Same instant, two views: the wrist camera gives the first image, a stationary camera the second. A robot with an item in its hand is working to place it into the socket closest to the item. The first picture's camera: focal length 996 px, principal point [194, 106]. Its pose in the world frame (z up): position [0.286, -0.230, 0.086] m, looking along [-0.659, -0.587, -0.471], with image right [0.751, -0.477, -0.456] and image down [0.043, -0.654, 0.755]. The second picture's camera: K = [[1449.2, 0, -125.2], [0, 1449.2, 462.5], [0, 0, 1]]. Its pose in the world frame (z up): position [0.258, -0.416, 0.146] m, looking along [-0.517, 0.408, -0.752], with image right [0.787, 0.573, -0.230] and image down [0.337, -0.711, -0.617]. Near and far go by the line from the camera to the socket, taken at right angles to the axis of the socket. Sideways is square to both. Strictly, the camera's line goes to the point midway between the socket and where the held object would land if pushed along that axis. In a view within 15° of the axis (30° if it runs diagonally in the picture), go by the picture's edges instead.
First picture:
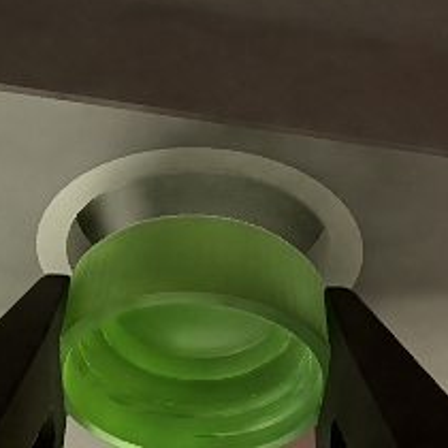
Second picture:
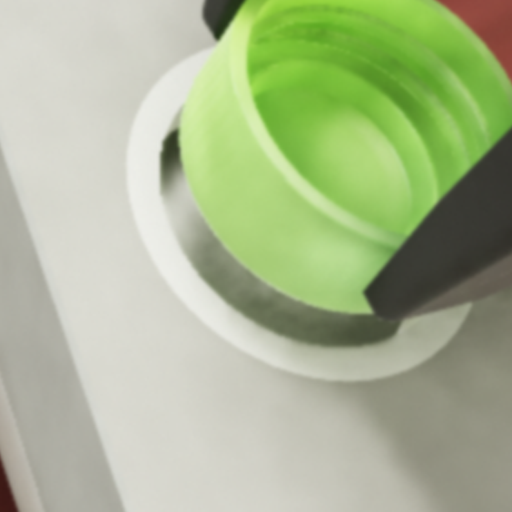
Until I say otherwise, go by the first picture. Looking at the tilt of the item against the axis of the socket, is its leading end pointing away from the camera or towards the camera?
away

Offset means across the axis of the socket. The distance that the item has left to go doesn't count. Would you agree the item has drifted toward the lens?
No
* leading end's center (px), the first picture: [196, 296]
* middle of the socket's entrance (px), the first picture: [199, 258]
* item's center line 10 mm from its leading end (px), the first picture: [194, 365]
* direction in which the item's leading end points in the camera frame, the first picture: [0.02, -0.62, 0.78]
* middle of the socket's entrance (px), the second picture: [306, 202]
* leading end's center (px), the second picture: [312, 181]
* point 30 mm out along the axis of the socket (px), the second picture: [476, 7]
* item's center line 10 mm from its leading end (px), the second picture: [369, 119]
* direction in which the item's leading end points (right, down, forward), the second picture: [-0.25, 0.39, 0.88]
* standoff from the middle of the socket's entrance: 4.4 mm
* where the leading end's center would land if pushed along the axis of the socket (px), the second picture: [292, 205]
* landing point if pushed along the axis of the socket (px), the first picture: [197, 266]

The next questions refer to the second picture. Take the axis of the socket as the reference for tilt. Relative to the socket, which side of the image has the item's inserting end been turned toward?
Left

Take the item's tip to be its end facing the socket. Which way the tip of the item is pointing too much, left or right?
It points too much to the left.
